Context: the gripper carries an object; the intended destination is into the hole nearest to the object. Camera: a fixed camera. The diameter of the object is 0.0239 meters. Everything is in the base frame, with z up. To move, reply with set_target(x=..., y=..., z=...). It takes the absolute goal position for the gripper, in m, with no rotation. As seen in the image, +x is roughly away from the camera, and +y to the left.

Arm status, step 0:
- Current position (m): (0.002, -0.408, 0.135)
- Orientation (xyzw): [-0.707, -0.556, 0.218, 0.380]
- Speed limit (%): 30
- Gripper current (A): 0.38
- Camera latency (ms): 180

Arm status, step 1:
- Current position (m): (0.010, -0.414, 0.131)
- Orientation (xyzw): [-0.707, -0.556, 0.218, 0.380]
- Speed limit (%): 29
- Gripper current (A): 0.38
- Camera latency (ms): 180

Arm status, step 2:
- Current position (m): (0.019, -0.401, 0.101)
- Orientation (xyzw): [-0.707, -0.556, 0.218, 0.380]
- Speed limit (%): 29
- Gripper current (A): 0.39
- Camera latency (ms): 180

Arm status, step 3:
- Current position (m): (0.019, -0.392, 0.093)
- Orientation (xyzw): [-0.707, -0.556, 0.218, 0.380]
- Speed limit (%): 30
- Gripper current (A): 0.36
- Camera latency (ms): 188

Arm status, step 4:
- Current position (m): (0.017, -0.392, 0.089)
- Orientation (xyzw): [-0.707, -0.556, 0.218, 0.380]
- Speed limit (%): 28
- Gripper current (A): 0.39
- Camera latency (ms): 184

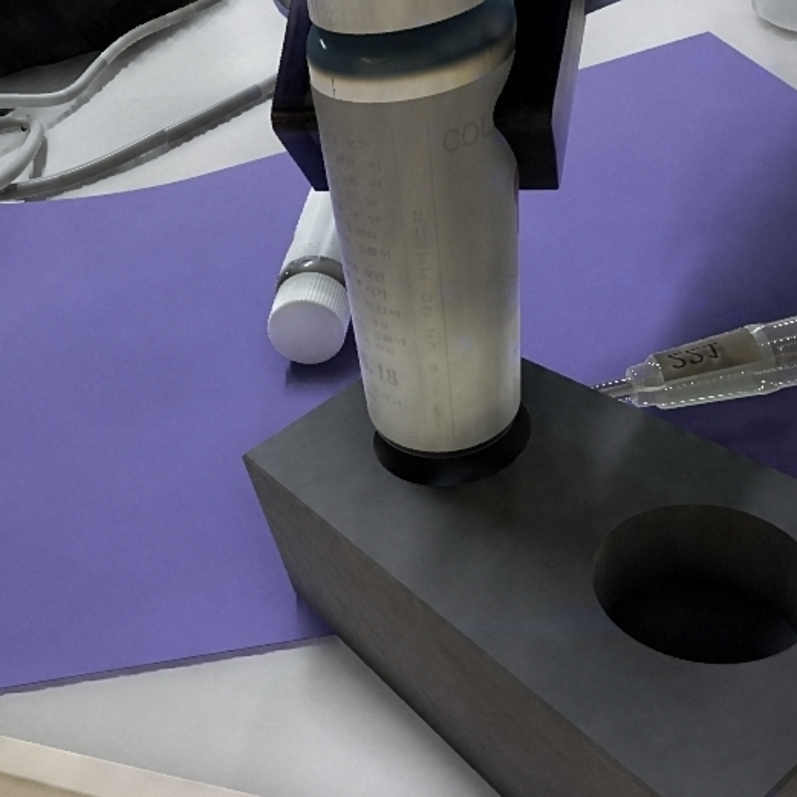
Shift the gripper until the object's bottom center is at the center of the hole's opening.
set_target(x=0.017, y=-0.392, z=0.084)
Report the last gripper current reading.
0.39 A
